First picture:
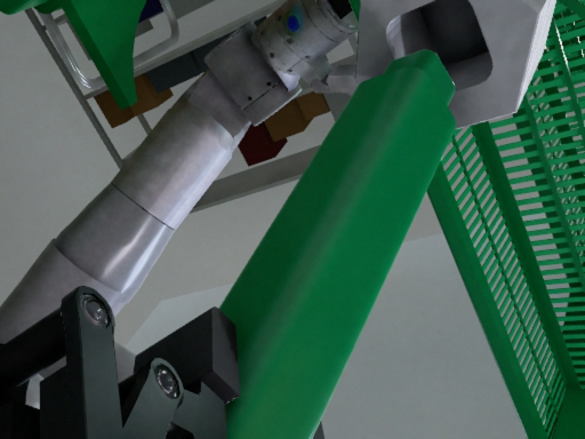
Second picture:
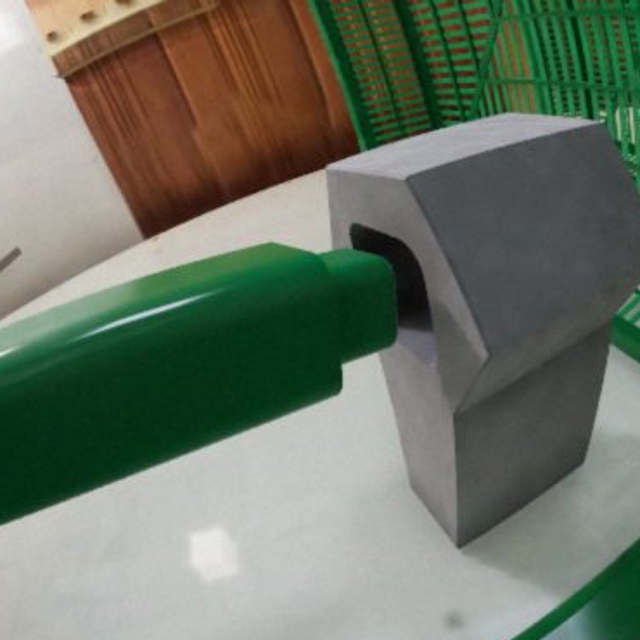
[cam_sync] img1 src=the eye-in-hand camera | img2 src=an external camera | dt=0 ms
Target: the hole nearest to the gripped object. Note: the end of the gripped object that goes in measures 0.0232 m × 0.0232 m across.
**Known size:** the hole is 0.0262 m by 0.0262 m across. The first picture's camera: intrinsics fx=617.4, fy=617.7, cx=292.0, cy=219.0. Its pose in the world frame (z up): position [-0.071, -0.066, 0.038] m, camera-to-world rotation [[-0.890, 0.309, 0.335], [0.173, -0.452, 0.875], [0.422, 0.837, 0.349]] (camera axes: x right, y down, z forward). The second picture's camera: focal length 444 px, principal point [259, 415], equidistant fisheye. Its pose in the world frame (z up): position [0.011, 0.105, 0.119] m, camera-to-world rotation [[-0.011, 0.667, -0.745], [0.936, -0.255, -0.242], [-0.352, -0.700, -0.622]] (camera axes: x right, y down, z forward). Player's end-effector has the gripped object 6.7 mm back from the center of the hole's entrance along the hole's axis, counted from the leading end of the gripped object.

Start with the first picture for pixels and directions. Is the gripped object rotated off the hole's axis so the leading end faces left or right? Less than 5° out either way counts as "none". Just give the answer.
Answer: none
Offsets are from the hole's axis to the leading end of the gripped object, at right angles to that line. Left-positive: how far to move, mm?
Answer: -1.9 mm
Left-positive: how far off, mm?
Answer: 1.9 mm
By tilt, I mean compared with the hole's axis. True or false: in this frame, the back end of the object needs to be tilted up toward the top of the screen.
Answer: True
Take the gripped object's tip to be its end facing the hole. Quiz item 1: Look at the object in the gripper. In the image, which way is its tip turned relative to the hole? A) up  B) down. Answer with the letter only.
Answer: A
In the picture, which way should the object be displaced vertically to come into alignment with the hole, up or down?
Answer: Up
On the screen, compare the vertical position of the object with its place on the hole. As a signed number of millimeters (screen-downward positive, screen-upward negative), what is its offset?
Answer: +5.8 mm
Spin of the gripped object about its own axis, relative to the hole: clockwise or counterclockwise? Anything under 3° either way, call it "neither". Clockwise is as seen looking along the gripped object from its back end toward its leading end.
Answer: neither
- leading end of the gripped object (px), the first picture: [422, 76]
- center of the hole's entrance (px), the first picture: [438, 50]
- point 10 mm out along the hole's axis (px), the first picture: [428, 62]
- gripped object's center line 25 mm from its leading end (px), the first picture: [390, 134]
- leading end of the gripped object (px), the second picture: [369, 295]
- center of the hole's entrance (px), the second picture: [392, 292]
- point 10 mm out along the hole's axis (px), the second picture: [347, 313]
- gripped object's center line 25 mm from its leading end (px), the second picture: [237, 335]
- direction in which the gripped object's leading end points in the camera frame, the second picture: [0.90, -0.35, 0.26]
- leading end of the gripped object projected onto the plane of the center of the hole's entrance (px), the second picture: [400, 281]
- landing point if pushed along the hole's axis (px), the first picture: [428, 68]
